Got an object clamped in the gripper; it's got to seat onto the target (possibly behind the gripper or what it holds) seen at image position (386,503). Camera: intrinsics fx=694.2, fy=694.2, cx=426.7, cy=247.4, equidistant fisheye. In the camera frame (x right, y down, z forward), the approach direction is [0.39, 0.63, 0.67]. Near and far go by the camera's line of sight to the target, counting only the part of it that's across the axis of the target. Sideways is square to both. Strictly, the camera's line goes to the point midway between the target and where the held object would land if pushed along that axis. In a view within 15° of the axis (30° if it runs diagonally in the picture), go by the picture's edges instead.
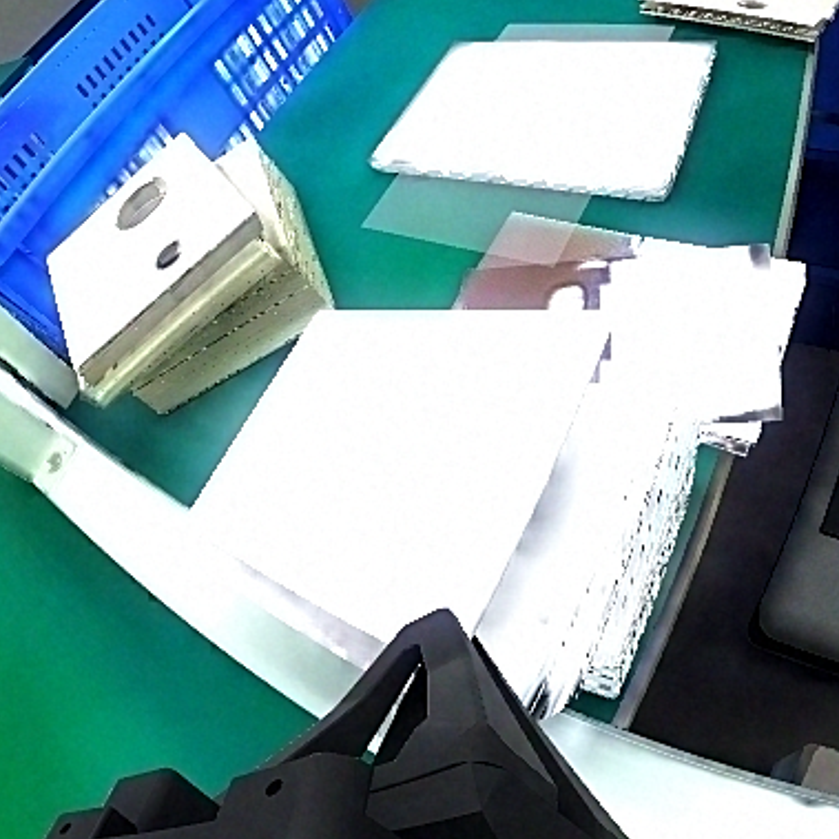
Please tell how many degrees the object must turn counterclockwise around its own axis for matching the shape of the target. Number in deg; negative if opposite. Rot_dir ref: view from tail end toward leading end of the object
-1
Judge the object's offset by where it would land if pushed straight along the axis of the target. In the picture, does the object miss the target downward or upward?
It misses upward in the picture.
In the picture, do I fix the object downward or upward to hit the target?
Fix it downward in the picture.
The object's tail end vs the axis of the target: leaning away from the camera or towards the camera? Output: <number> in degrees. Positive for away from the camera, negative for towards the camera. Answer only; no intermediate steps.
+16
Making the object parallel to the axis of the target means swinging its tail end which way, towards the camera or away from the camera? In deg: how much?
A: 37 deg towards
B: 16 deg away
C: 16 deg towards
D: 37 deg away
C
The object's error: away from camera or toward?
Away from the camera.
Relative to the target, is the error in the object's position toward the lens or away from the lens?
Away from the lens
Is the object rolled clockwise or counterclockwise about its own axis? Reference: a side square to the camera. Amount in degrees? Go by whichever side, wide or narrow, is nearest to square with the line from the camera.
16 deg counterclockwise
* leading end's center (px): [364, 443]
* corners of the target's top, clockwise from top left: [312, 332], [650, 422], [504, 745], [179, 550]
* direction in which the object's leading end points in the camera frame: [0.58, 0.66, 0.48]
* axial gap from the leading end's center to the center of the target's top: 23.6 mm
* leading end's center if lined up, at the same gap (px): [355, 478]
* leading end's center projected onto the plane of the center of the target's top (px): [395, 470]
